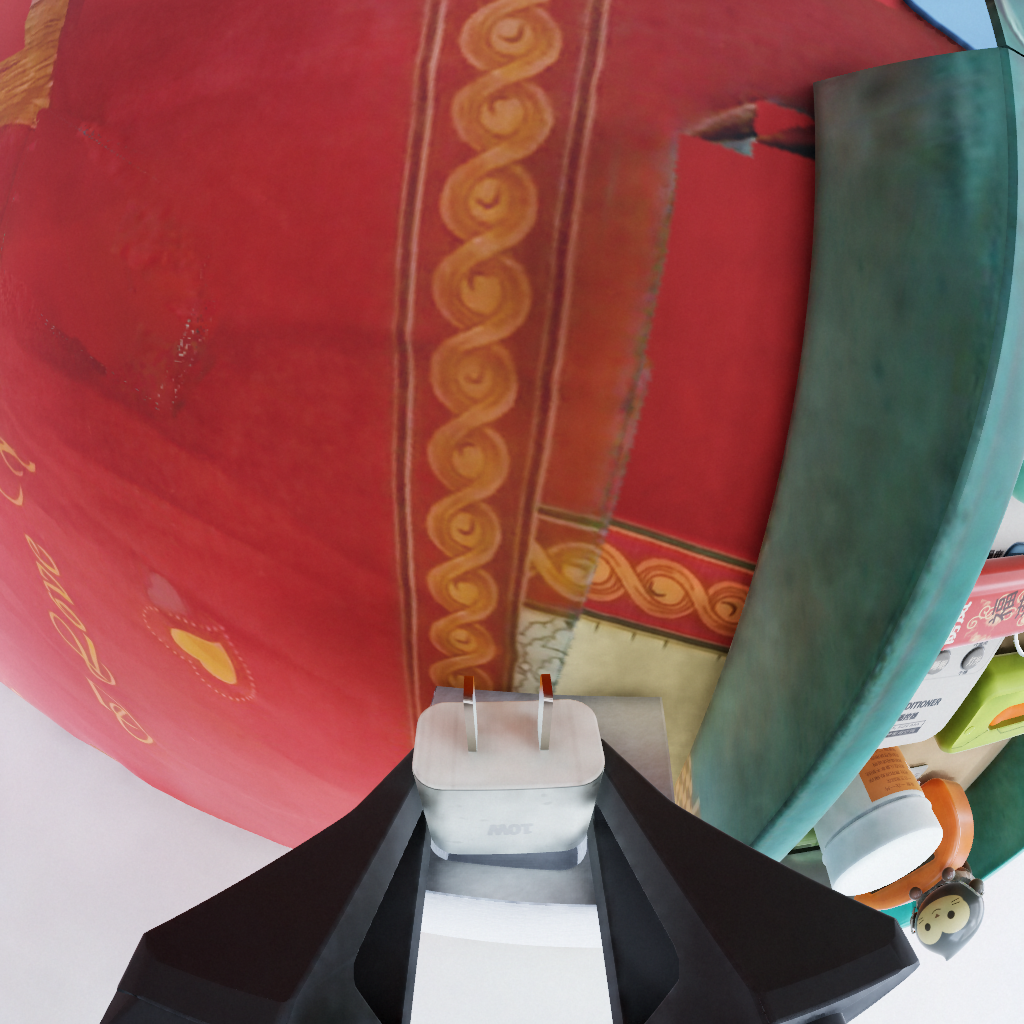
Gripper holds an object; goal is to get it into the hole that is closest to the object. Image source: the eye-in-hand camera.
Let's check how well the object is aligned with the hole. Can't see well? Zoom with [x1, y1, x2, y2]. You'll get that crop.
[400, 580, 670, 850]
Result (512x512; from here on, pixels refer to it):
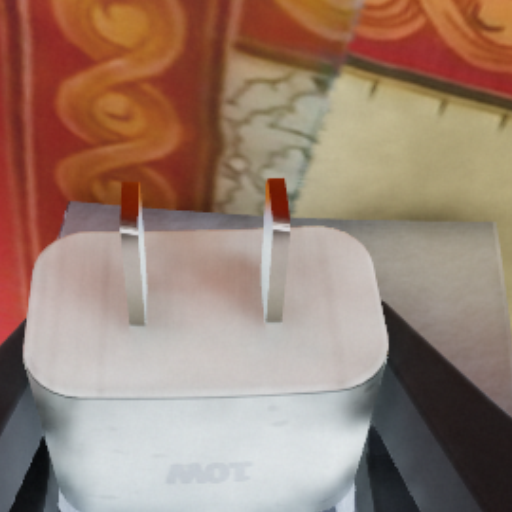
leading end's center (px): (205, 447)
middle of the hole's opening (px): (207, 465)
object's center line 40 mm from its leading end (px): (204, 244)
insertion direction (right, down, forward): [0.02, 0.87, 0.49]
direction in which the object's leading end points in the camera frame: [0.00, 0.88, 0.47]
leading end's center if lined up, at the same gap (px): (207, 458)
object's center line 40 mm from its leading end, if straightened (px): (194, 254)
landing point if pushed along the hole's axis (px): (205, 454)
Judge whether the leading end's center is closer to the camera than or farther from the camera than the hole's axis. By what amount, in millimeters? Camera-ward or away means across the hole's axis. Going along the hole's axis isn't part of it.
farther, 2 mm
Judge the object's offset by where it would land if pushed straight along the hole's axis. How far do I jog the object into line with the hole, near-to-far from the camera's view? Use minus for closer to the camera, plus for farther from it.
-2 mm
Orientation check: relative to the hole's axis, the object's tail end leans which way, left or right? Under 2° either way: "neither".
neither
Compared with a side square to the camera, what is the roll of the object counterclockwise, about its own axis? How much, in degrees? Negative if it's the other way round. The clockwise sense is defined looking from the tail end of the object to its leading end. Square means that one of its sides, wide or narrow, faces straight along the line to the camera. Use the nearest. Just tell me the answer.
2
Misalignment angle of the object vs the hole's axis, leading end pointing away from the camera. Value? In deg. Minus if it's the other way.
-1
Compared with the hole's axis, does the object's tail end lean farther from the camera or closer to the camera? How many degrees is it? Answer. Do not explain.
farther, 1°
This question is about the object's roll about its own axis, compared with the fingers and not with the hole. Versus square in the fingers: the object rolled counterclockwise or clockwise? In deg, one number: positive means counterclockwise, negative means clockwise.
1
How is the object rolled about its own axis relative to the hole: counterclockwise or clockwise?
counterclockwise
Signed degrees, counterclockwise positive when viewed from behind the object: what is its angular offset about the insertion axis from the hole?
+8
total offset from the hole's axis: 2 mm
